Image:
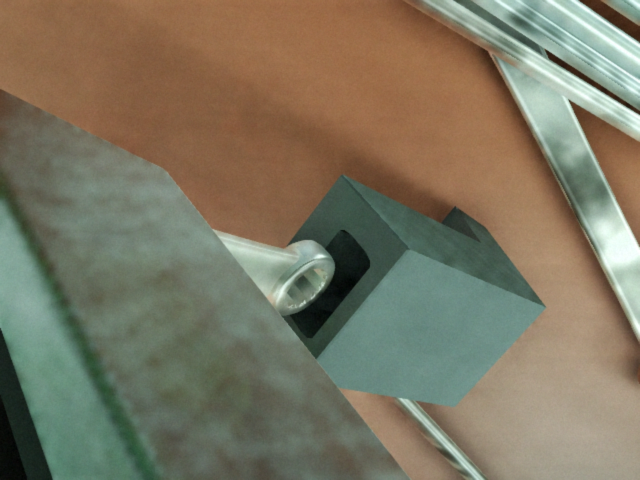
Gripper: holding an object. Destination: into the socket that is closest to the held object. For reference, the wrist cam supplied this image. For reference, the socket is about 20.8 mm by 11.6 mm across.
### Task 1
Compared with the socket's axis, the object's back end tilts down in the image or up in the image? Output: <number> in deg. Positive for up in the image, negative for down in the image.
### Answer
-2

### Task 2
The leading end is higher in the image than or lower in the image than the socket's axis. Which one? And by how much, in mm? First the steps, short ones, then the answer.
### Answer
Leading end at (316, 283), socket at (325, 283)
Gap along the axis ≈ 1.6 mm
Pushed straight in, it lands at (321, 284)
Its miss has a component of 2.2 px down in the image
Scale that way ≈ 5.14 px/mm
Offset = 2.2 / 5.14 = 0.4 mm
So: 0.4 mm lower

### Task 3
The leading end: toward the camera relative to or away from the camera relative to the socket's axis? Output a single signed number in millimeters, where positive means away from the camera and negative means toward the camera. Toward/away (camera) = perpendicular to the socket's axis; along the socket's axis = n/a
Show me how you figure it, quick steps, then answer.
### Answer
Leading end at (316, 283), socket at (325, 283)
Gap along the axis ≈ 1.6 mm
Pushed straight in, it lands at (321, 284)
Its miss has a component of 3.6 px away from the camera
Scale that way ≈ 3.75 px/mm
Offset = 3.6 / 3.75 = 1.0 mm
So: 1.0

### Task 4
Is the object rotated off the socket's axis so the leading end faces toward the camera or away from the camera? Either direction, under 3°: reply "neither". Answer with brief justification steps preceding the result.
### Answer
Leading end at (316, 283)
20 mm back along its center line: (259, 268)
If it were straight, that would be at (240, 259)
The difference has a component of 17.6 px toward the camera
At about 3.81 px/mm, that's 17.6 / 3.81 = 4.6 mm
Its back end leans asin(4.6 / 20) = 13° that way, so its leading end points away from the camera
So: away
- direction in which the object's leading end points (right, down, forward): [0.49, 0.17, 0.86]
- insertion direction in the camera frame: [0.65, 0.25, 0.71]
